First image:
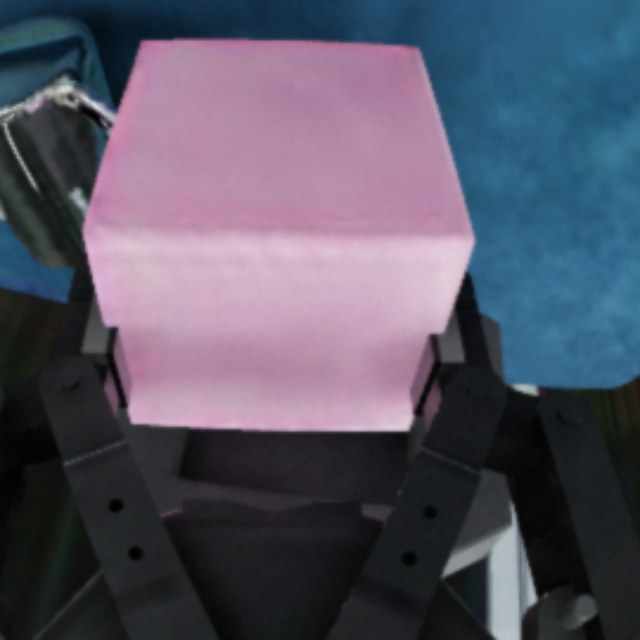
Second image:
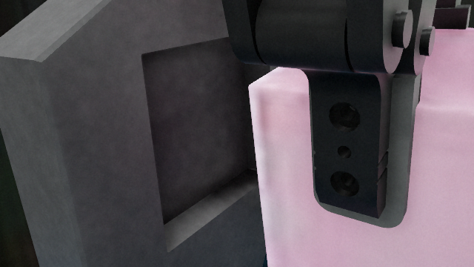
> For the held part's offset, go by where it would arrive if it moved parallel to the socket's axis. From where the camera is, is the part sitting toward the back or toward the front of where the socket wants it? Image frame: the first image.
back

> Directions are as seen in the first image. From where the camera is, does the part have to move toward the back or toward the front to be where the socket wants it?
front

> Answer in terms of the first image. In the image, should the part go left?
No

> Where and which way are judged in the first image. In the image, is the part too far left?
Yes

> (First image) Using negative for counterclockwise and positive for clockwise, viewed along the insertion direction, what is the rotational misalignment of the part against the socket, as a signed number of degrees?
-7.2°

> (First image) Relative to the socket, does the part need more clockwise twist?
Yes.
